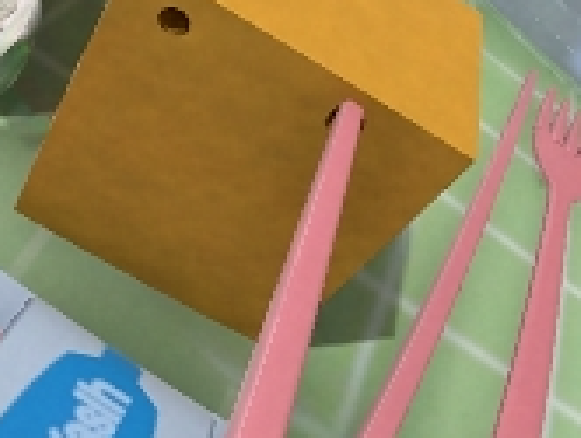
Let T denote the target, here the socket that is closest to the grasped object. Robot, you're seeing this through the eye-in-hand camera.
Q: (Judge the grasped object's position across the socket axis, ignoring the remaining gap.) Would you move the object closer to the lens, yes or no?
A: No
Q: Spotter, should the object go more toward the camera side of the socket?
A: No
